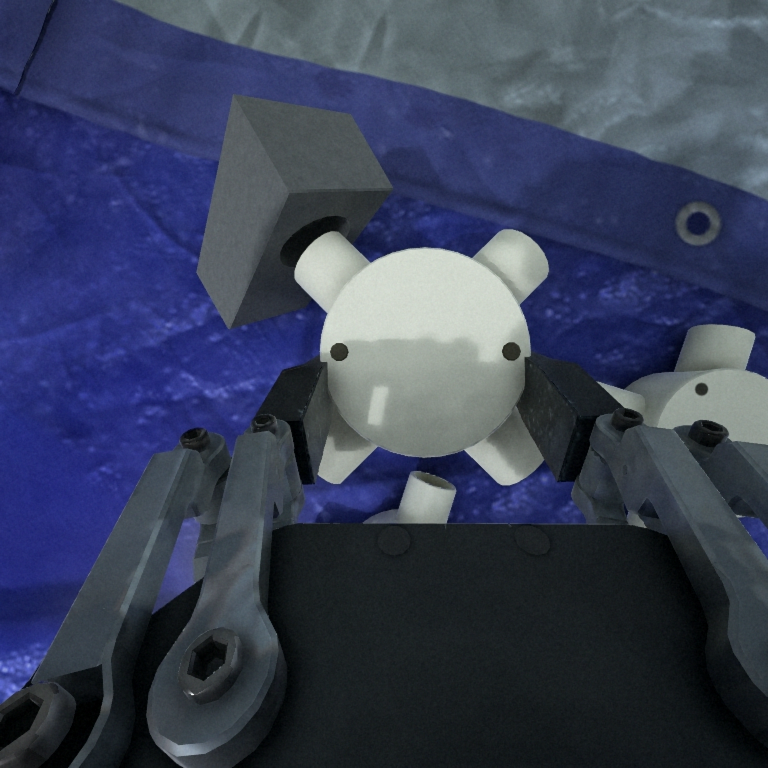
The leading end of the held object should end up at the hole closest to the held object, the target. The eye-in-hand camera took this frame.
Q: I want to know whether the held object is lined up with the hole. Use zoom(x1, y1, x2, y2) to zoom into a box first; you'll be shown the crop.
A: zoom(210, 140, 600, 530)
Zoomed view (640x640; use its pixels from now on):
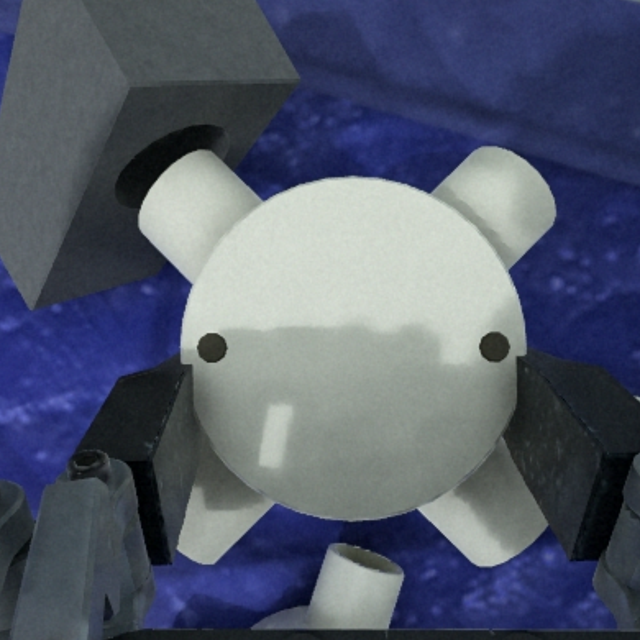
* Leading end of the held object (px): [177, 192]
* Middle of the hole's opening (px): [173, 169]
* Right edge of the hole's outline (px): [229, 136]
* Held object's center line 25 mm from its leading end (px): [252, 268]
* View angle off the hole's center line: 65°
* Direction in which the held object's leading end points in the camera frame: [-0.71, -0.71, 0.03]
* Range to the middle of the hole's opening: 14.3 cm
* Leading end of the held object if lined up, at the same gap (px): [184, 188]
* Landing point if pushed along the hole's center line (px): [166, 174]
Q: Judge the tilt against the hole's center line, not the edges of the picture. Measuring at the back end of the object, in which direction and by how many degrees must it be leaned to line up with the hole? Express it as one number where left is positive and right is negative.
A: +15°
